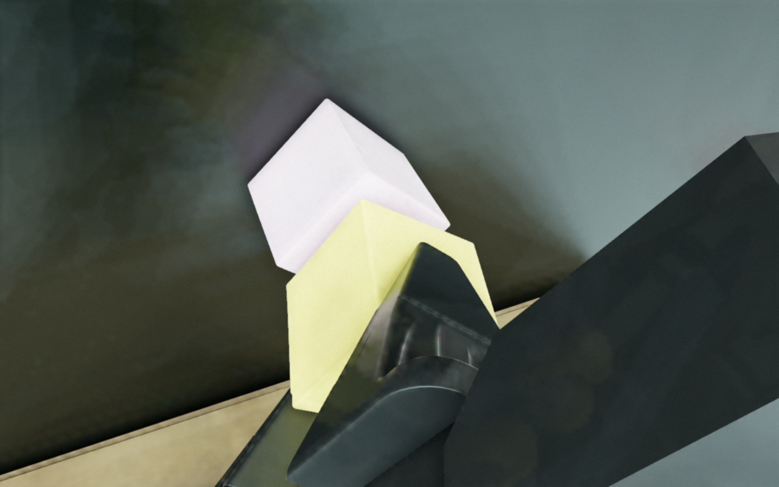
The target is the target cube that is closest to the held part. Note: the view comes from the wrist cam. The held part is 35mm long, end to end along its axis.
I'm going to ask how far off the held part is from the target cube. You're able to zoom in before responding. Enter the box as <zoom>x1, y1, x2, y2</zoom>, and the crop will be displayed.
<zoom>200, 80, 540, 420</zoom>
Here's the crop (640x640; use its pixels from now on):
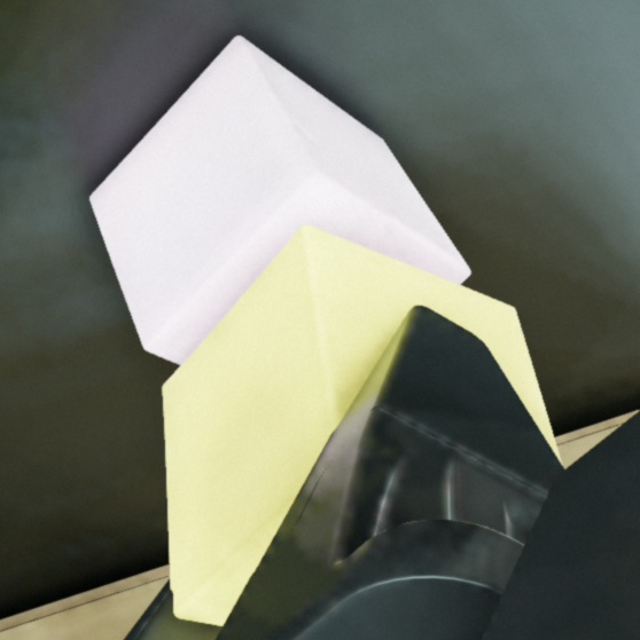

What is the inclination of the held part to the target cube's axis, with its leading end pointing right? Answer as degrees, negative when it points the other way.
13

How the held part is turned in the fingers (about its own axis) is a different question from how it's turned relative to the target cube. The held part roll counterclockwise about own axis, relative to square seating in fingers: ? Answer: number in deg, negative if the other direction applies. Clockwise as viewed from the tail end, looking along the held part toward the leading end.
0

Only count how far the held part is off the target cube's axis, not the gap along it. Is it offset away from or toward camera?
Toward

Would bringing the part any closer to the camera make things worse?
Yes

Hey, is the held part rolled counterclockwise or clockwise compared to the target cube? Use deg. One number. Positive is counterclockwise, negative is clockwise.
13

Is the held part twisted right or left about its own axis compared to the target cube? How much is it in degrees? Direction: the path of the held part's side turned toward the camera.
13° left

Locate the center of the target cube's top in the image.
(315, 311)

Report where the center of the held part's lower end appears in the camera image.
(337, 344)

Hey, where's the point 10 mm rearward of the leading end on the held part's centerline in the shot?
(347, 403)

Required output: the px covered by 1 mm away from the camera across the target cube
4.8

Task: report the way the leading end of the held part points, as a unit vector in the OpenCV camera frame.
[-0.14, -0.74, 0.66]

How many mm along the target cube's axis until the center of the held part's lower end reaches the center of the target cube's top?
8.8 mm

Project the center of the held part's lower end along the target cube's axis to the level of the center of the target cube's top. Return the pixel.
(314, 301)

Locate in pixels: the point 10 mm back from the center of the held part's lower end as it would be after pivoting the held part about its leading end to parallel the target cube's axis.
(364, 397)
